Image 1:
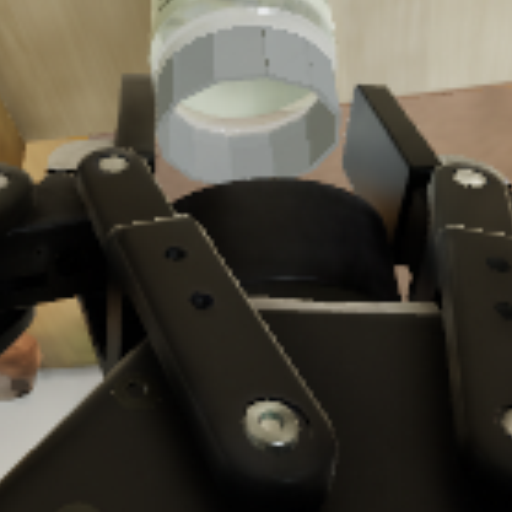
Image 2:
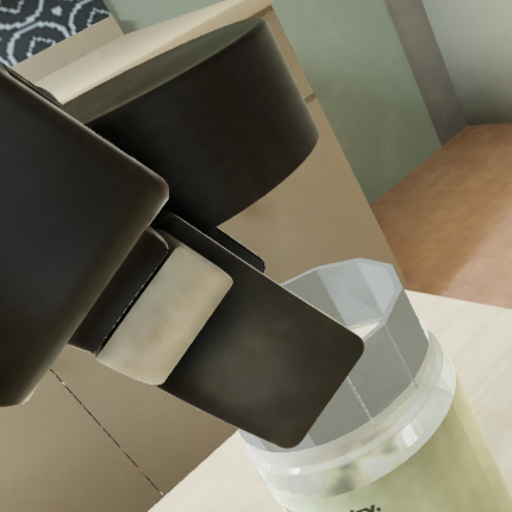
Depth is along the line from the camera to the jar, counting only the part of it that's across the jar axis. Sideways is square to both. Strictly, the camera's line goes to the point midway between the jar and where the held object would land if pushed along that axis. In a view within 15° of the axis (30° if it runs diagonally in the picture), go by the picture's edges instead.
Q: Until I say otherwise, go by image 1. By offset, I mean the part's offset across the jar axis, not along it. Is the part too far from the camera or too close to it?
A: Too close to the camera, by 5.3 mm.
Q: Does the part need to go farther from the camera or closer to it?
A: Farther from the camera, by 5.3 mm.
